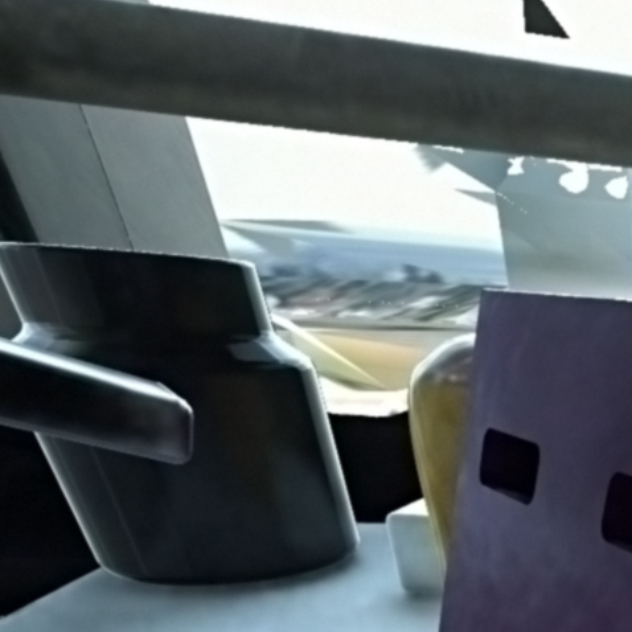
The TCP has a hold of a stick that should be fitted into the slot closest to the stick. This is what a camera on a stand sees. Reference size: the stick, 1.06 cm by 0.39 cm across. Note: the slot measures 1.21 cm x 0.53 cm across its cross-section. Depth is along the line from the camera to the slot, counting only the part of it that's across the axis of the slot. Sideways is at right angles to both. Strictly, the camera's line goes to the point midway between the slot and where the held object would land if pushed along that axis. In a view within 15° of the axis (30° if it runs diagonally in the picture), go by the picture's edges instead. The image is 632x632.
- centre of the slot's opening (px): (507, 465)
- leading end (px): (183, 426)
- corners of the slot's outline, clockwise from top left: (485, 426), (542, 445), (532, 507), (477, 482)
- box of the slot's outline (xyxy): [477, 426, 542, 507]
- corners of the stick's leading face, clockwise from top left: (171, 385), (200, 404), (197, 471), (169, 444)
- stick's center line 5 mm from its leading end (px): (74, 397)
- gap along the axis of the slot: 23.9 mm
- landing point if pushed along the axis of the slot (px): (536, 509)
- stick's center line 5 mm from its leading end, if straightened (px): (74, 399)
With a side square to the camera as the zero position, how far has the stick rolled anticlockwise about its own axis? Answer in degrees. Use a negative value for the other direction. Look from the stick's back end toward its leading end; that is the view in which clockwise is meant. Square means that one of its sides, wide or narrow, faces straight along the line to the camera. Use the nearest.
-5
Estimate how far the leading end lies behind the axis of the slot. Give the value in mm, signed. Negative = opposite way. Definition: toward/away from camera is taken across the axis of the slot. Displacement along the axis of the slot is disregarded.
-6.7
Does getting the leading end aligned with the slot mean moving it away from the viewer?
yes
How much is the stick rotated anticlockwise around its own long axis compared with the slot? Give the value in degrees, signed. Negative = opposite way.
0
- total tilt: 1 degree
